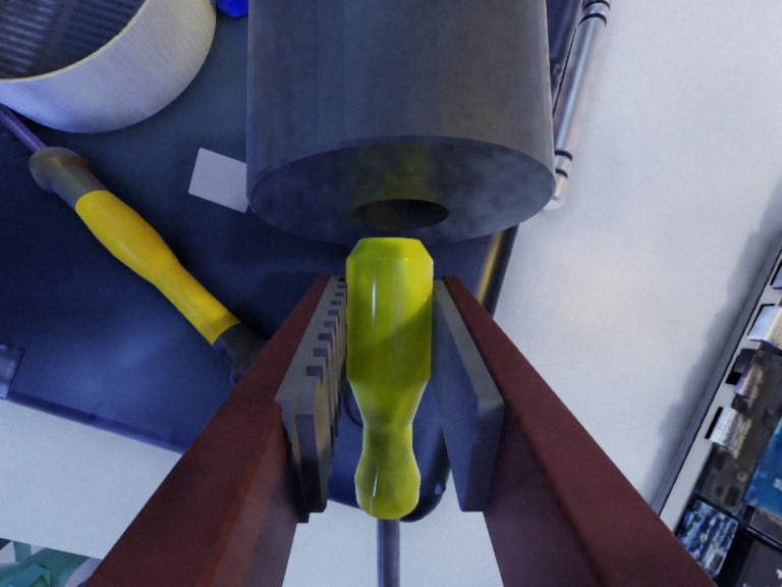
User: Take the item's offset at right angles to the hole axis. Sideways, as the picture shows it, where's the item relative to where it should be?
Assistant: Too far left

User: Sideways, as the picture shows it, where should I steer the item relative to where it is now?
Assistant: Further right

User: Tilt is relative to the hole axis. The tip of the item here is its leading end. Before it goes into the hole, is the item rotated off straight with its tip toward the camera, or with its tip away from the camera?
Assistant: It's rotated with its tip toward the camera.

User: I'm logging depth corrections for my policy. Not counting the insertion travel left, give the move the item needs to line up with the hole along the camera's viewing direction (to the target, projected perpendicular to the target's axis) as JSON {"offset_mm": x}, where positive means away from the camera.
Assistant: {"offset_mm": -2}
